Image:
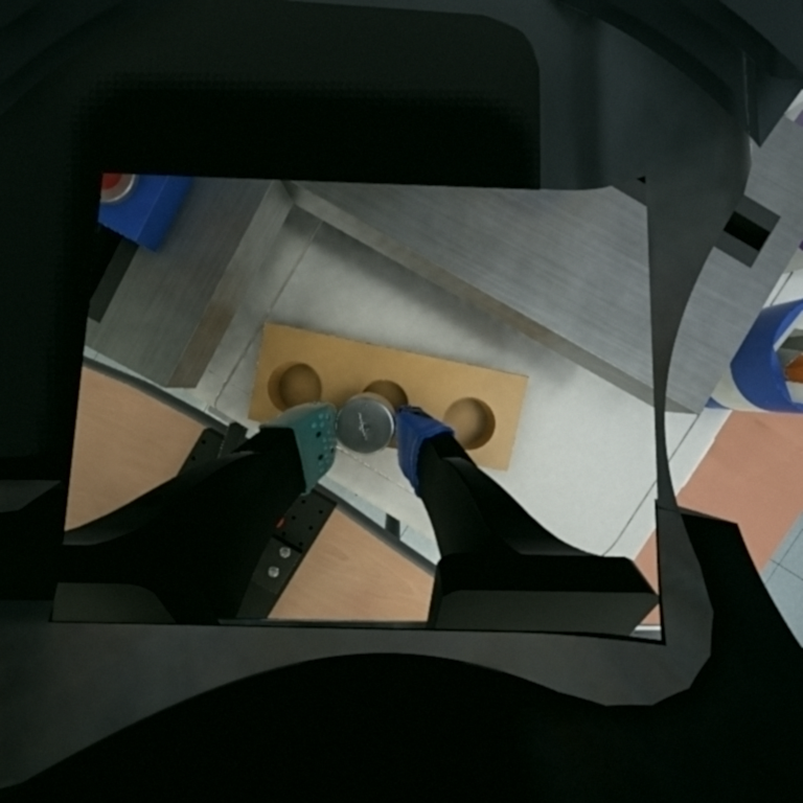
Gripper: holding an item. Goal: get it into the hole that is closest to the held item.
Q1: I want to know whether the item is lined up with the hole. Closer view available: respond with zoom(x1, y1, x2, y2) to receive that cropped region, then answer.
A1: zoom(270, 340, 420, 490)
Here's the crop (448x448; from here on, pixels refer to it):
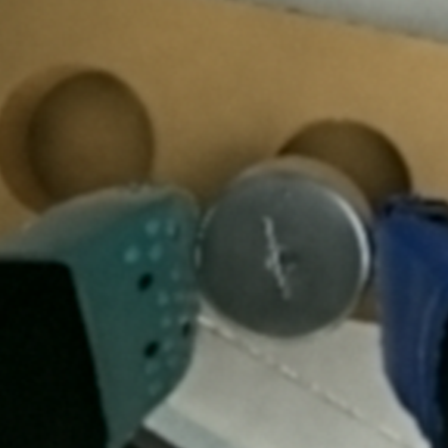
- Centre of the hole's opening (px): (334, 197)
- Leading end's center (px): (293, 235)
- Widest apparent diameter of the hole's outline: 161 px
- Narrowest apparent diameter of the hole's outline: 159 px
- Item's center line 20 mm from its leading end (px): (277, 269)
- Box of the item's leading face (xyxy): [213, 156, 374, 313]
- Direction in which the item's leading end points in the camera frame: [-0.01, -0.15, 0.99]
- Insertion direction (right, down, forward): [-0.01, -0.04, 1.00]

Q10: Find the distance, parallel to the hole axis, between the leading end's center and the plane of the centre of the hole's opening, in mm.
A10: Hard to tell from nearly end-on: roughly 0 to 14 mm. A side view would help.
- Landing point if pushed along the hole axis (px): (298, 231)

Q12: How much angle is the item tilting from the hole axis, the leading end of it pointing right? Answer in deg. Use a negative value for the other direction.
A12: 0

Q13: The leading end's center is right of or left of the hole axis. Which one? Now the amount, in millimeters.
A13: Left, 6 mm

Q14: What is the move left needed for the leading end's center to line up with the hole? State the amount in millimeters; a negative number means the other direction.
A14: -6

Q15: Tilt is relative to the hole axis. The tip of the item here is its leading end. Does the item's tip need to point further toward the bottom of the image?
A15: Yes

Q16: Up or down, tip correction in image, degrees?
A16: Down 6°

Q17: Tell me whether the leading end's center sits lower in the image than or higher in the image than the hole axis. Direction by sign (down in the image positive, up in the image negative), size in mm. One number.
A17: 5

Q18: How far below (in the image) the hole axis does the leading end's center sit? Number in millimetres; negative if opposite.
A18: 5
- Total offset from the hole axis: 8 mm
